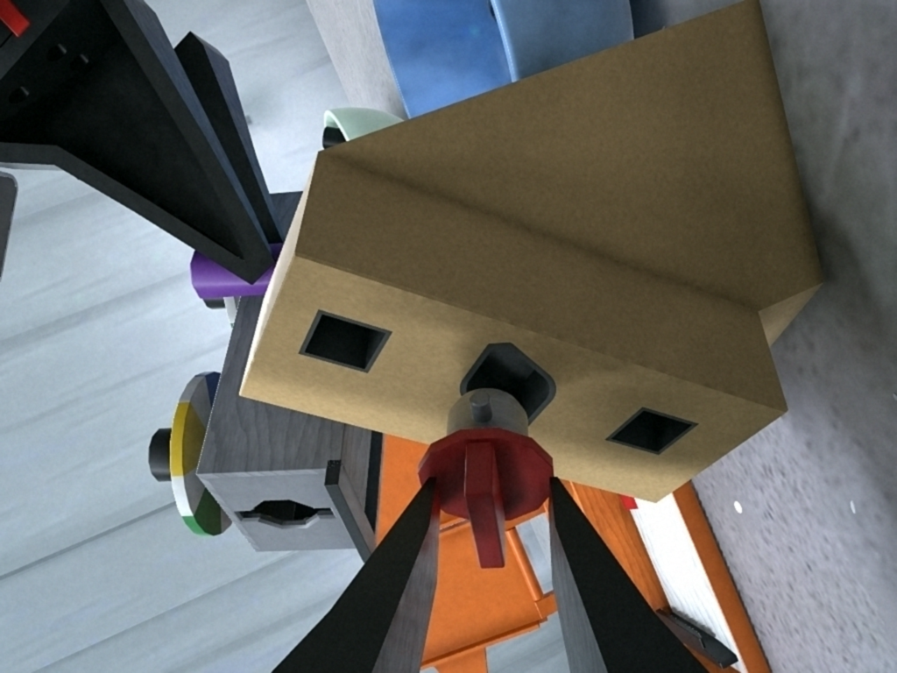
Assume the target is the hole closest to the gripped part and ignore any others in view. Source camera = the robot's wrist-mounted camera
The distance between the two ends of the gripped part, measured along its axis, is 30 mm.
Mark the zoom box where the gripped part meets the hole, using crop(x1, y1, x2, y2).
crop(300, 290, 630, 620)
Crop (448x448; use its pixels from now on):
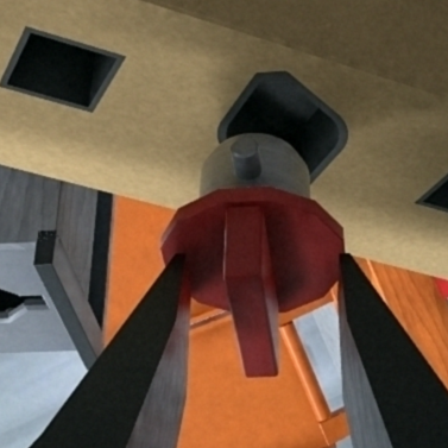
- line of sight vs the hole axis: 54 degrees
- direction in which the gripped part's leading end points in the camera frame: [0.05, -0.66, 0.75]
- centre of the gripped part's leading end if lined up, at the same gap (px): x=283, y=169
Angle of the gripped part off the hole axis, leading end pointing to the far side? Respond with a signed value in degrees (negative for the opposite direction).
9
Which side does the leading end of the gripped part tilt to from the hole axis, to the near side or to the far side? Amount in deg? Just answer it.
far side, 9 degrees
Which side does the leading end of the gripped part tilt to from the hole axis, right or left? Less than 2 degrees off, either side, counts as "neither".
neither
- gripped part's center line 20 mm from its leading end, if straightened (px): x=255, y=278
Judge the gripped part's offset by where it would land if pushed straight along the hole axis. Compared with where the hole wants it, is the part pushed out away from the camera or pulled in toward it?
Pulled in
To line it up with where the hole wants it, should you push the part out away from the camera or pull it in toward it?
Push out
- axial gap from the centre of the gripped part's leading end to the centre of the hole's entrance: 6.5 mm
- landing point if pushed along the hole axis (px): x=255, y=129
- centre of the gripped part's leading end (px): x=255, y=163
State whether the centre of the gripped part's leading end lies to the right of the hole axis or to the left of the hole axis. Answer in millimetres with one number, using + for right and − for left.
-4.4
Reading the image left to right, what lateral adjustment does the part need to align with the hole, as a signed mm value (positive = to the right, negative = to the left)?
+4.4 mm
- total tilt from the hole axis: 9 degrees
